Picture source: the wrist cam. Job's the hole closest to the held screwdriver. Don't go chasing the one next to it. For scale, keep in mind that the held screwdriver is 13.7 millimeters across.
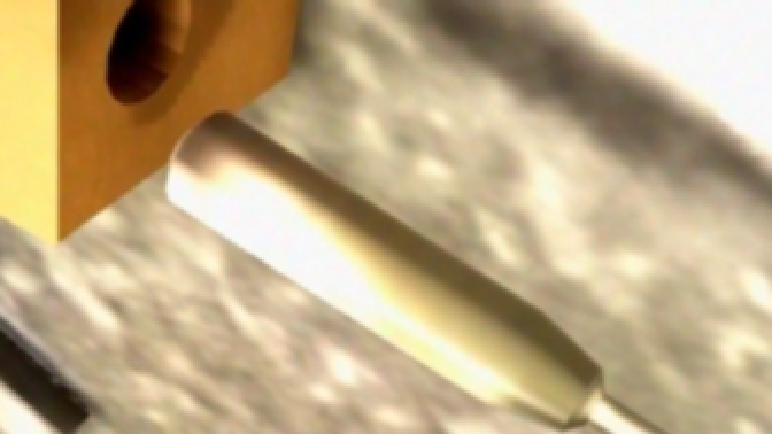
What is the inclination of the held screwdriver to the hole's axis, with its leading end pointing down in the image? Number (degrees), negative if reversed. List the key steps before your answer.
Leading end at (189, 149)
50 mm back along its center line: (512, 356)
If it were straight, that would be at (524, 334)
The difference has a component of 24.6 px down in the image
At about 7.9 px/mm, that's 24.6 / 7.9 = 3.1 mm
Its tail end leans asin(3.1 / 50) = 4° that way, so its leading end points up in the image
Answer: -4

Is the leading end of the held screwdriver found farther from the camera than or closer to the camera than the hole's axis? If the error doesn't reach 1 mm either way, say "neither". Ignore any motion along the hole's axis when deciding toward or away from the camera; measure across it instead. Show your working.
Leading end at (189, 149), hole at (149, 43)
Gap along the axis ≈ 8.4 mm
Pushed straight in, it lands at (134, 119)
Its miss has a component of 20.8 px farther from the camera
Scale that way ≈ 3.96 px/mm
Offset = 20.8 / 3.96 = 5.3 mm
Answer: farther

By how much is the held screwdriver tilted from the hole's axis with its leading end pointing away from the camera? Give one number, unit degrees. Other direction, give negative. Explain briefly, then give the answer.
If it were straight, the held screwdriver would be seen about 65° from end-on
It's seen about 66° from end-on
Its tail end leans 66 - 65 = 1° farther from the camera, so its leading end points closer to the camera
Answer: -1

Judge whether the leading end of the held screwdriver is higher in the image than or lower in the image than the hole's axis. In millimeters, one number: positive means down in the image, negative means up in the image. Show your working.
Leading end at (189, 149), hole at (149, 43)
Gap along the axis ≈ 8.4 mm
Pushed straight in, it lands at (134, 119)
Its miss has a component of 74.2 px down in the image
Scale that way ≈ 7.85 px/mm
Offset = 74.2 / 7.85 = 9.5 mm
Answer: 9.5

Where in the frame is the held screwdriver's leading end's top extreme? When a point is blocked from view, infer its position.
(213, 108)

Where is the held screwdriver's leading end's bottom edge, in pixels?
(165, 191)

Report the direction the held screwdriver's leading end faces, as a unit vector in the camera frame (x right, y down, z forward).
[-0.84, -0.54, 0.07]
